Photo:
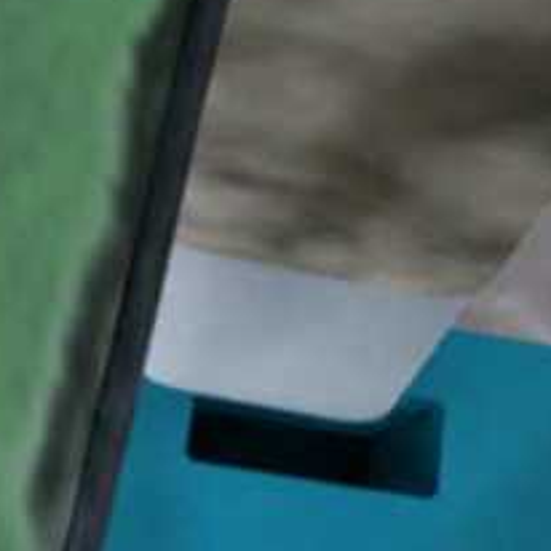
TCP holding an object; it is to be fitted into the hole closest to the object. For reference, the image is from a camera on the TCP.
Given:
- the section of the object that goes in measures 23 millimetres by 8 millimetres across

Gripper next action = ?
Swing the object's back end 2.8° right and 6.1° down in the image, pivoting on its leading end. Roll it 2.3° counterclockwise, as seen from its back end. Shift the object 5.7 mm right and 5.5 mm down in the image. Then push it straight in.
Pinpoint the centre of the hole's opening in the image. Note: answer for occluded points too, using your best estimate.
(317, 430)
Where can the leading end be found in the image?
(264, 361)
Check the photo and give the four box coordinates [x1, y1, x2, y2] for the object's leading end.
[148, 298, 376, 426]
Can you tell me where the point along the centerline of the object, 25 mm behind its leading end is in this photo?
(295, 280)
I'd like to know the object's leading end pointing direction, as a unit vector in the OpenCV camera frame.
[-0.12, 0.51, 0.85]
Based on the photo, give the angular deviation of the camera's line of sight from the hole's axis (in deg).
11.9°
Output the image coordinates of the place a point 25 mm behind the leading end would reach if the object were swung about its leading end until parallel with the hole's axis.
(311, 315)
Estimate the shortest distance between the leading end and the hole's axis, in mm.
7.9 mm
